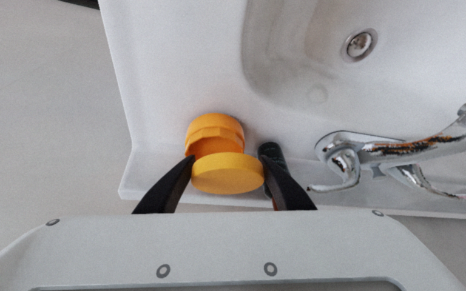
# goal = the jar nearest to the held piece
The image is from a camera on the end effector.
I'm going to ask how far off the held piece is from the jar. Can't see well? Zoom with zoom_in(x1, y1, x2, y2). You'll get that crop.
zoom_in(140, 70, 300, 230)
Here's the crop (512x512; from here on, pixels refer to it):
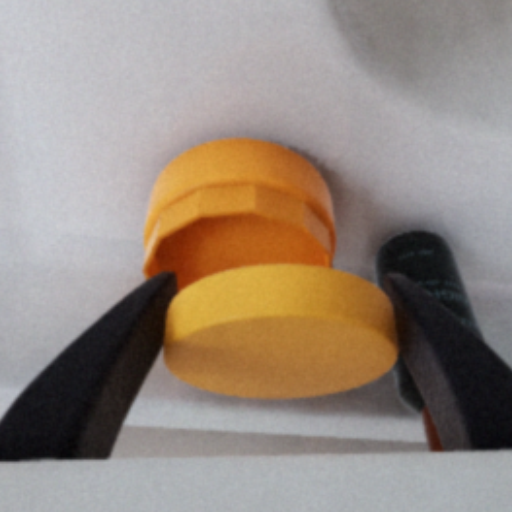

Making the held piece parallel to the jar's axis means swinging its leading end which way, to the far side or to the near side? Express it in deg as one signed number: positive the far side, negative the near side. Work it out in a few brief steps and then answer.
Leading end at (280, 318)
10 mm back along its center line: (281, 346)
If it were straight, that would be at (281, 343)
The difference has a component of 3.8 px to the far side
At about 1.78 px/mm, that's 3.8 / 1.78 = 2.1 mm
Its tail end leans asin(2.1 / 10) = 12° that way, so its leading end points to the near side
=> 12

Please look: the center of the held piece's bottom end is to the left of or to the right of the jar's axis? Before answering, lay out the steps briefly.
Leading end at (280, 318), jar at (240, 279)
Gap along the axis ≈ 17.1 mm
Pushed straight on, it lands at (279, 279)
Its miss has a component of 39.3 px right
Scale that way ≈ 2.84 px/mm
Offset = 39.3 / 2.84 = 13.8 mm
=> Right
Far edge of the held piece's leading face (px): (278, 358)
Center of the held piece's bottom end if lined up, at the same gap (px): (239, 319)
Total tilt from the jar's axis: 12°
